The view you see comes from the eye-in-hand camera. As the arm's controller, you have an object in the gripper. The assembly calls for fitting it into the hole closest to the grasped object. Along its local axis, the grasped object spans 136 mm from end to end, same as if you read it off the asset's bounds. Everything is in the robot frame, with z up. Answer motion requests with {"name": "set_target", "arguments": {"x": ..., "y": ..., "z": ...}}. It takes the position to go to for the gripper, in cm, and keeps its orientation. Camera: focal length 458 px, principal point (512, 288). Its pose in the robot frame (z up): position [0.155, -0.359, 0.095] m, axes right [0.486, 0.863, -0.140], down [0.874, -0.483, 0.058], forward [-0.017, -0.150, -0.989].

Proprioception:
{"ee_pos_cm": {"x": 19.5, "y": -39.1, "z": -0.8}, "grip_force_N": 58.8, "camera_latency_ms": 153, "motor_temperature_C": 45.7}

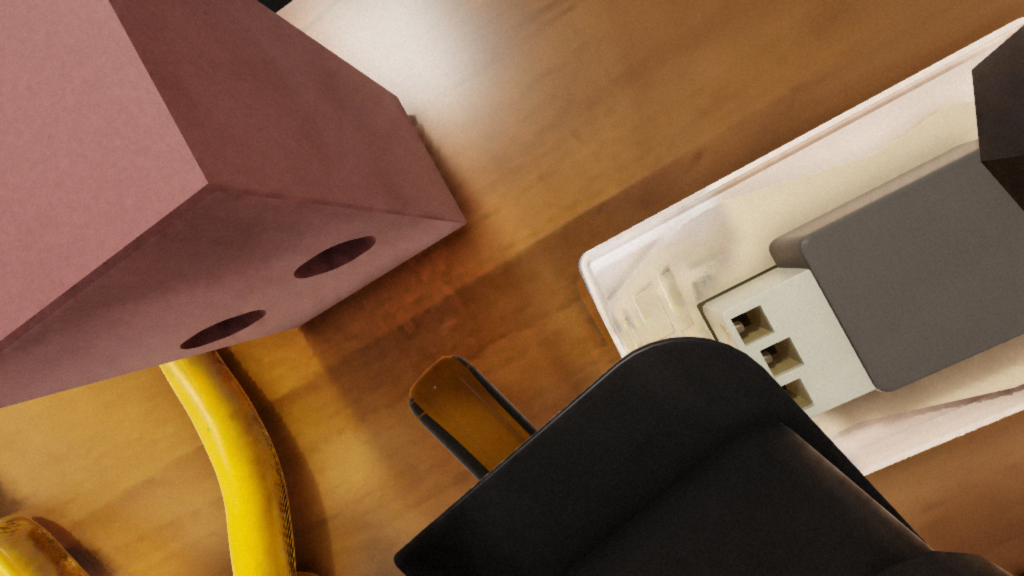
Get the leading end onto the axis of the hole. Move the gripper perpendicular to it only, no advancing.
{"name": "set_target", "arguments": {"x": 19.5, "y": -39.5, "z": -0.5}}

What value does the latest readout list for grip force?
58.8 N
